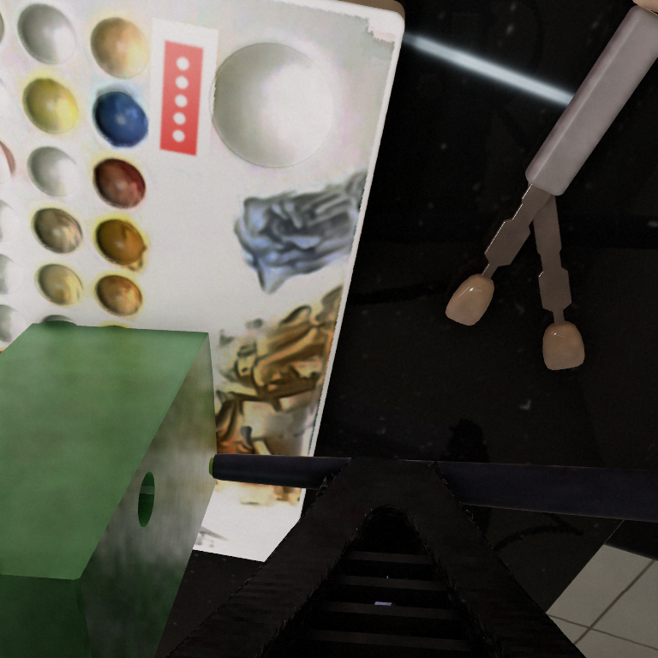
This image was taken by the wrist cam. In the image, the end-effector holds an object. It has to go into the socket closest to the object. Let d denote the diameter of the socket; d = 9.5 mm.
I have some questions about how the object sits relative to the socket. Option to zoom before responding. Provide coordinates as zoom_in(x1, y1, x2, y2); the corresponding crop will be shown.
zoom_in(130, 330, 400, 600)
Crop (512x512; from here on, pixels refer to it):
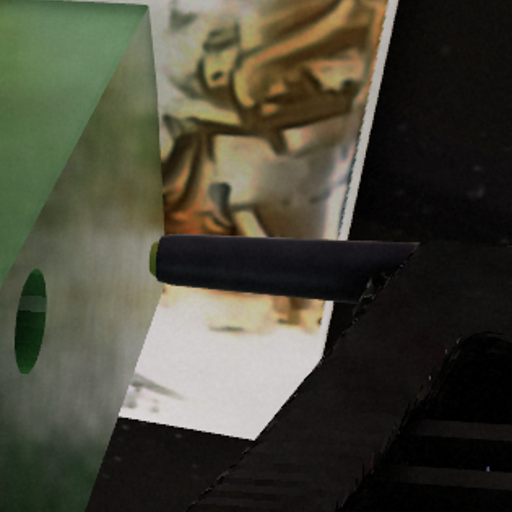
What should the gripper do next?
Shift the object 6.5 mm toward the bottom of the picture and 7.5 mm to the near side. Then guide it straight in.
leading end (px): [152, 258]
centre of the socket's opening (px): [31, 321]
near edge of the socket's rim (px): [15, 321]
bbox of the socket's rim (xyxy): [14, 268, 46, 374]
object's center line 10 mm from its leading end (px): [254, 265]
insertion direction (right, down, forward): [-1.00, -0.05, 0.06]
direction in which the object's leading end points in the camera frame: [-1.00, -0.05, 0.07]
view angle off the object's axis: 77.8°
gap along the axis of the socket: 9.1 mm
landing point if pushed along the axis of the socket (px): [60, 252]
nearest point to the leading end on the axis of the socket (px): [129, 328]
